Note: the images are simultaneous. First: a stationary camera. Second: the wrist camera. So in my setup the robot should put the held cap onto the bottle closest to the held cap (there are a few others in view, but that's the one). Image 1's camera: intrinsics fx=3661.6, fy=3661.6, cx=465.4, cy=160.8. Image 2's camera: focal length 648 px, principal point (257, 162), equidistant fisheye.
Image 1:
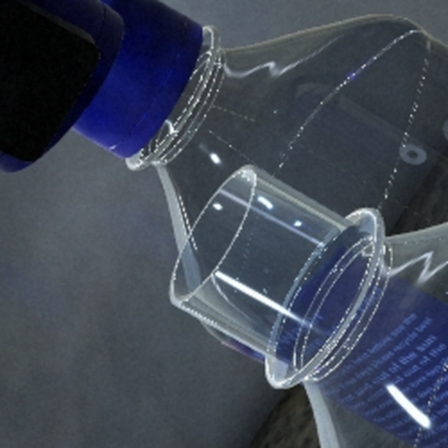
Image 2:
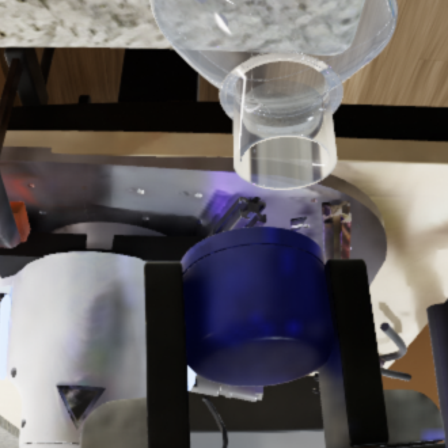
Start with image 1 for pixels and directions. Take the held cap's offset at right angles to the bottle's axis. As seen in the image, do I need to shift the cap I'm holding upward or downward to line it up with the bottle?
downward
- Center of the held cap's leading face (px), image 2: (252, 267)

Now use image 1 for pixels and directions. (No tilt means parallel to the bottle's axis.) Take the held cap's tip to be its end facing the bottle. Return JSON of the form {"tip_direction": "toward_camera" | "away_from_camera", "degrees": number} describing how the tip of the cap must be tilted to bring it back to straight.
{"tip_direction": "toward_camera", "degrees": 4}

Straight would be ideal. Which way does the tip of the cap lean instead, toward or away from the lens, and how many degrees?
Away from the lens, 4°
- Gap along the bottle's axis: 30.5 mm
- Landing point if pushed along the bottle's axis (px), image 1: (224, 187)
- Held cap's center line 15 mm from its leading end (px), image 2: (258, 331)
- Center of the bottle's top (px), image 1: (213, 234)

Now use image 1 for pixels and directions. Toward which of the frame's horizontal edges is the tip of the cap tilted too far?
Toward the bottom edge

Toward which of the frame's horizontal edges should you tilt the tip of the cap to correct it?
Toward the top edge
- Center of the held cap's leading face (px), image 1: (62, 93)
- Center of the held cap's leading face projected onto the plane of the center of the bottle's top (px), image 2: (249, 147)
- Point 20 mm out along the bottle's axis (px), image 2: (289, 236)

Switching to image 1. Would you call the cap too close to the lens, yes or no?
No

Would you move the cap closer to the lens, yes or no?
Yes
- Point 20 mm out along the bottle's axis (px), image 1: (105, 173)
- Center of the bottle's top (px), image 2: (285, 162)
